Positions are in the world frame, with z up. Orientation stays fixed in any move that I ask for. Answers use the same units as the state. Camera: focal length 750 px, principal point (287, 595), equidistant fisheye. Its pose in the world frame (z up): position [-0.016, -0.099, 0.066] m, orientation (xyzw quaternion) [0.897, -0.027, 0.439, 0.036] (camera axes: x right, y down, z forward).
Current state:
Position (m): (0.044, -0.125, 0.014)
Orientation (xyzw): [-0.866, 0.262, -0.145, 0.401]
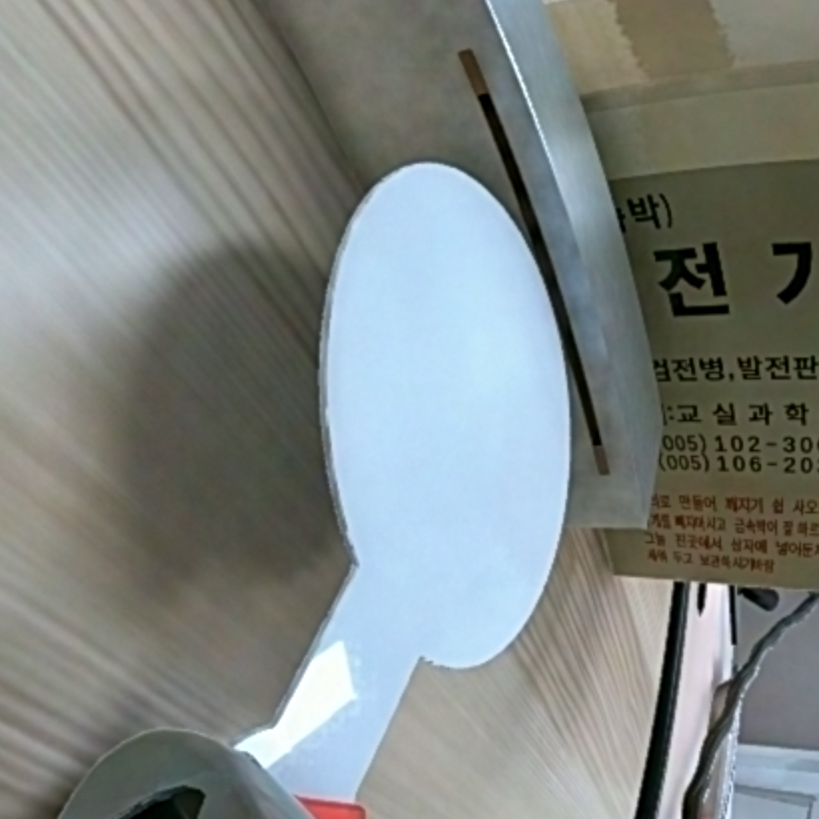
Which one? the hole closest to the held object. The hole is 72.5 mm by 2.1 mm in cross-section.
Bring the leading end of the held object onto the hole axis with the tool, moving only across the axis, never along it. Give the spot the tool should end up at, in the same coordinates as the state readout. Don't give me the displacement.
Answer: (0.046, -0.127, 0.015)

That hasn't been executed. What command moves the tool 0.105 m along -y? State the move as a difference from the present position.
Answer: (0.000, -0.105, 0.000)
